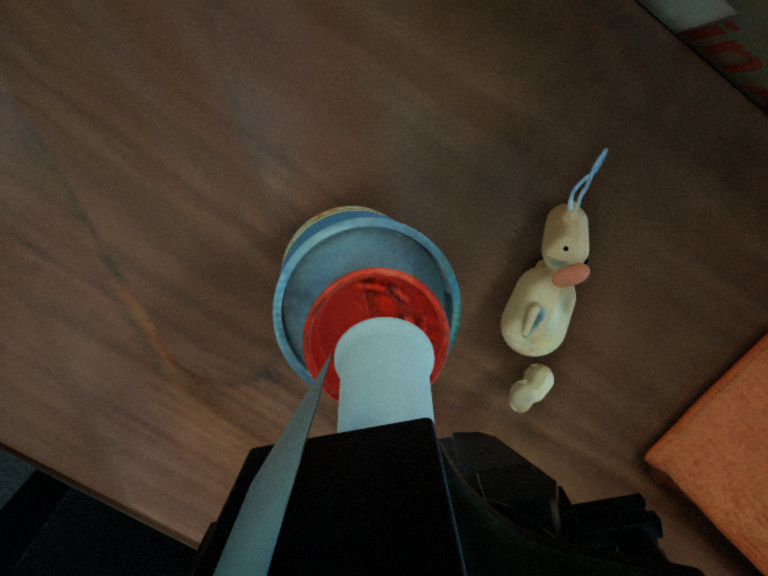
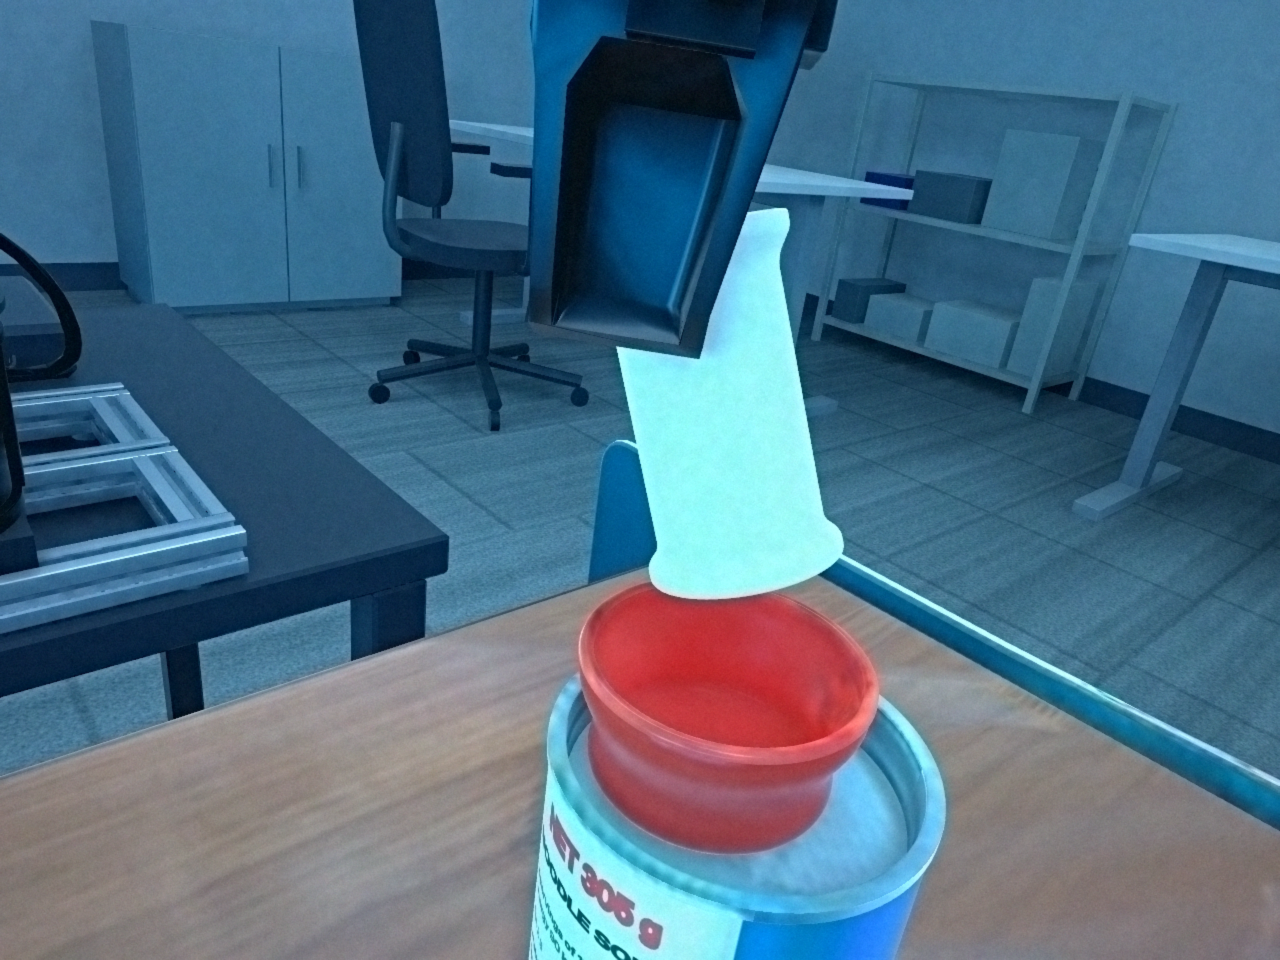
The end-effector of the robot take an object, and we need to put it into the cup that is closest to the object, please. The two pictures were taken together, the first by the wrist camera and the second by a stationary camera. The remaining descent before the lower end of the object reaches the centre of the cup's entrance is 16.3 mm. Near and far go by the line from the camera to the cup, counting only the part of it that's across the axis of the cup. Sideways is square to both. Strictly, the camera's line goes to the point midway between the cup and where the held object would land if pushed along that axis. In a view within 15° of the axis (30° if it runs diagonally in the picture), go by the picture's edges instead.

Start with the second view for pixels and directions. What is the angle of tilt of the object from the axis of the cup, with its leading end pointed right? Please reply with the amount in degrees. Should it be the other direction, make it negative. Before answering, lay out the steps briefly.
Leading end at (746,562)
30 mm back along its center line: (708,366)
If it were straight, that would be at (783,371)
The difference has a component of 75.8 px left
At about 7.15 px/mm, that's 75.8 / 7.15 = 10.6 mm
Its rear end leans asin(10.6 / 30) = 21° that way, so its leading end points right
So: 21
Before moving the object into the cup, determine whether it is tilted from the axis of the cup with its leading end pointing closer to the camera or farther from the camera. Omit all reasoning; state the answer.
Closer
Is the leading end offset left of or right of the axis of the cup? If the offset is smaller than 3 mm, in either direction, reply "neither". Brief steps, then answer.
Leading end at (746,562), cup at (728,651)
Gap along the axis ≈ 16.3 mm
Pushed straight in, it lands at (728,651)
Its miss has a component of 0.2 px left
Scale that way ≈ 6.37 px/mm
Offset = 0.2 / 6.37 = 0.0 mm
So: neither
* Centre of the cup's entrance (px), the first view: (377,341)
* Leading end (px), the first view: (384,356)
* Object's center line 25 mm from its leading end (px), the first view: (385,416)
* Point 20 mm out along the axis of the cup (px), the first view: (386,360)
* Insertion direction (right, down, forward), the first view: [-0.13, -0.19, 0.97]
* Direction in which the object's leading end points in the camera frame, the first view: [-0.02, -0.53, 0.85]
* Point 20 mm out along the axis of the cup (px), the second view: (750,540)
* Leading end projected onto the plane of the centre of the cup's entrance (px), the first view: (377,341)
